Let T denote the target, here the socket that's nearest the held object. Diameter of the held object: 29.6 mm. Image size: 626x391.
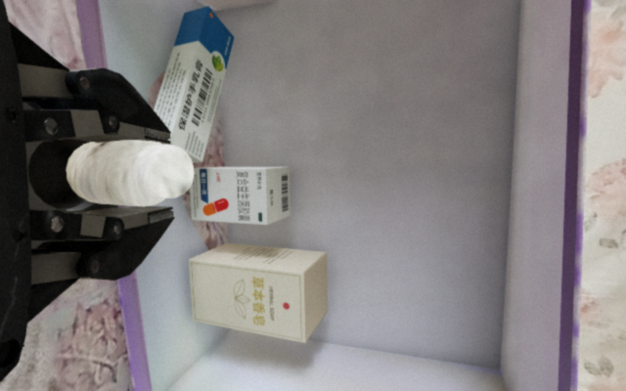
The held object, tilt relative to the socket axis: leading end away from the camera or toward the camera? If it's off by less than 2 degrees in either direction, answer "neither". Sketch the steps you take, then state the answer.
Leading end at [98, 172]
50 mm back along its center line: [165, 171]
If it were straight, that would be at [174, 172]
The difference has a component of 8.6 px toward the camera
At about 1.92 px/mm, that's 8.6 / 1.92 = 4.5 mm
Its tail end leans asin(4.5 / 50) = 5° that way, so its leading end points away from the camera
Answer: Away
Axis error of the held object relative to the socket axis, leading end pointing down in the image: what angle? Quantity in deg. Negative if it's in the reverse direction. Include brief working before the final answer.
Leading end at [98, 172]
50 mm back along its center line: [165, 171]
If it were straight, that would be at [174, 172]
The difference has a component of 1.1 px up in the image
At about 2.4 px/mm, that's 1.1 / 2.4 = 0.5 mm
Its tail end leans asin(0.5 / 50) = 1° that way, so its leading end points down in the image
Answer: +1
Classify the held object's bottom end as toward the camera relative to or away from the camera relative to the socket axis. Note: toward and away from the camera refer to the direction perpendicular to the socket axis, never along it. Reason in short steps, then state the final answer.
Leading end at [98, 172], socket at [73, 172]
Gap along the axis ≈ 3.4 mm
Pushed straight in, it lands at [94, 172]
Its miss has a component of 20.7 px away from the camera
Scale that way ≈ 2.17 px/mm
Offset = 20.7 / 2.17 = 9.5 mm
Answer: Away
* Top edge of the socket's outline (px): [71, 134]
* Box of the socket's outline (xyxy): [28, 134, 109, 210]
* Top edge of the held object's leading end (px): [97, 142]
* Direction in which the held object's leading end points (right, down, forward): [-0.87, -0.03, 0.50]
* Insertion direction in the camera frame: [-0.91, -0.03, 0.42]
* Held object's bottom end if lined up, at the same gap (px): [77, 172]
